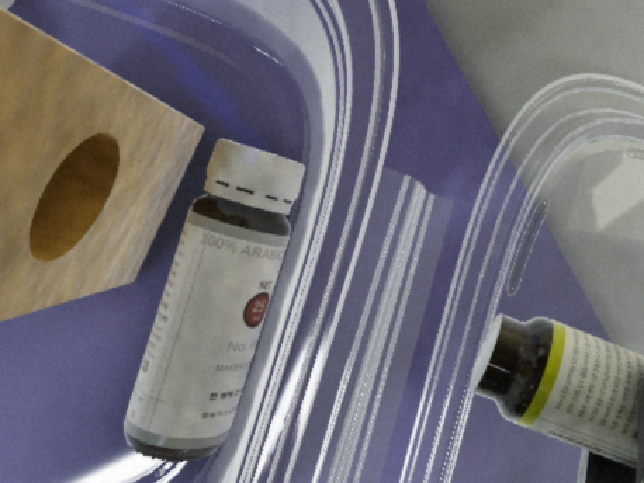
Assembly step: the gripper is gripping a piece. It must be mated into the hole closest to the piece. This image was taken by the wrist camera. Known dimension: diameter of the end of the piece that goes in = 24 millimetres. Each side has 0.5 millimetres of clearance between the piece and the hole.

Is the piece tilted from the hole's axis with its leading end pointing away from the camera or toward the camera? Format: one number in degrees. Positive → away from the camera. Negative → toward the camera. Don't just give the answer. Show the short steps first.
If it were straight, the piece would be seen about 107° from end-on
It's seen about 99° from end-on
Its back end leans 107 - 99 = 8° toward the camera, so its leading end points away from the camera
=> +8
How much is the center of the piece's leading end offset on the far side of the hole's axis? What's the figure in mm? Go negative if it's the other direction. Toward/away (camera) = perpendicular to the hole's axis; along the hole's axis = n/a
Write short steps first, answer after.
Leading end at [485, 351], hole at [78, 196]
Gap along the axis ≈ 82.3 mm
Pushed straight in, it lands at [90, 199]
Its miss has a component of 11.4 px away from the camera
Scale that way ≈ 2.31 px/mm
Offset = 11.4 / 2.31 = 4.9 mm
=> +4.9
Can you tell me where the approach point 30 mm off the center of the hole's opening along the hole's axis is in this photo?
[247, 261]
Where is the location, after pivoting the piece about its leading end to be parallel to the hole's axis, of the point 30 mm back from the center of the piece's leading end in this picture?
[599, 395]
